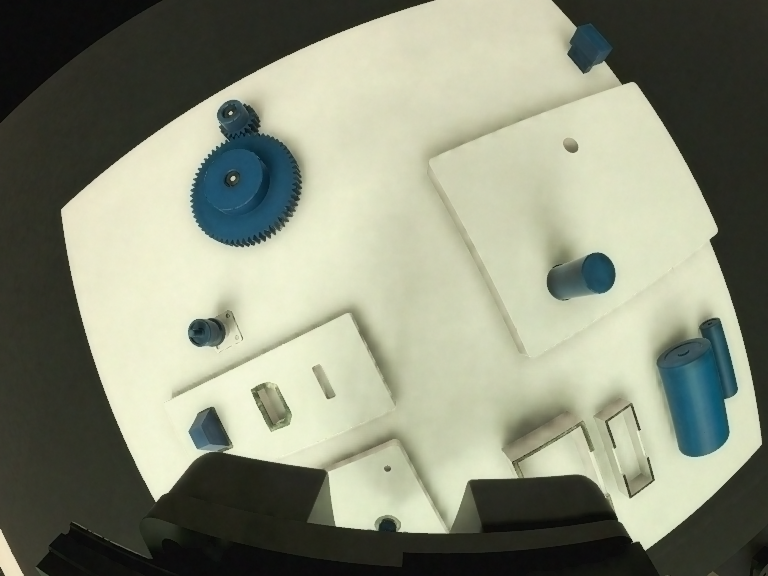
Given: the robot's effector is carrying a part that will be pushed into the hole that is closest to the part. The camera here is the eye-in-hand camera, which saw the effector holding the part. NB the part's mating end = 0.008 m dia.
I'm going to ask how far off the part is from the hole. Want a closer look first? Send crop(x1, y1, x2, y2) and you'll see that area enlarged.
crop(330, 450, 430, 550)
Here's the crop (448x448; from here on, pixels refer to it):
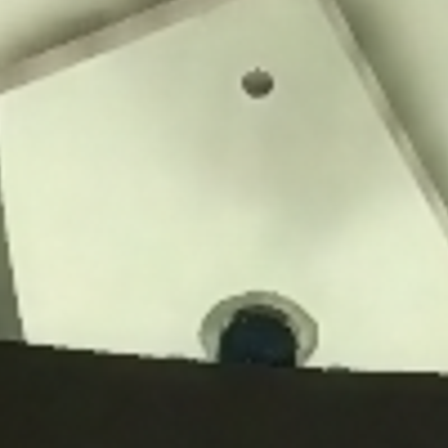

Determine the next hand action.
Tilt the part's tail end 4.1 deg to the far side, pivoting on its leading end. Move the part 7.6 mm to the far side. Then push it straight in.
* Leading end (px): (257, 344)
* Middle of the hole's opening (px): (260, 337)
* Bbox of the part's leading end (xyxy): [218, 312, 296, 377]
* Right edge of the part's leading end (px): (297, 347)
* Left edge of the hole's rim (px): (220, 334)
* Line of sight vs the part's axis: 27.2 deg
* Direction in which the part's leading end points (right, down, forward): [0.04, 0.16, 0.99]
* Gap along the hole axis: 14.3 mm
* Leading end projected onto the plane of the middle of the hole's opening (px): (262, 281)
